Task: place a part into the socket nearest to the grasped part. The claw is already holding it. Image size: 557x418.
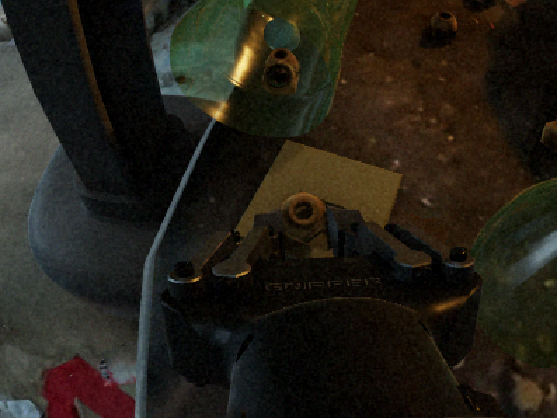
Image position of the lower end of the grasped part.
x=303, y=220

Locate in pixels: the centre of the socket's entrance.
x=322, y=224

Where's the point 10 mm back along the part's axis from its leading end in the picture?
x=303, y=215

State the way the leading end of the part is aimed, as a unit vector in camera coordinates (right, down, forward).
[-0.02, 0.50, 0.86]

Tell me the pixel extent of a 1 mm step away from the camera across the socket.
1.6

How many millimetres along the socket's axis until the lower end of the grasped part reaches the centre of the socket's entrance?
3.4 mm

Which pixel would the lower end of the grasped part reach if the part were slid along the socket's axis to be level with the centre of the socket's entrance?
x=303, y=223

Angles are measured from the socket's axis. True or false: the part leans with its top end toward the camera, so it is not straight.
True

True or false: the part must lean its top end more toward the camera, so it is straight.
False

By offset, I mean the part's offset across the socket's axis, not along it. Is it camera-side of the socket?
No.

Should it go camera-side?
Yes.
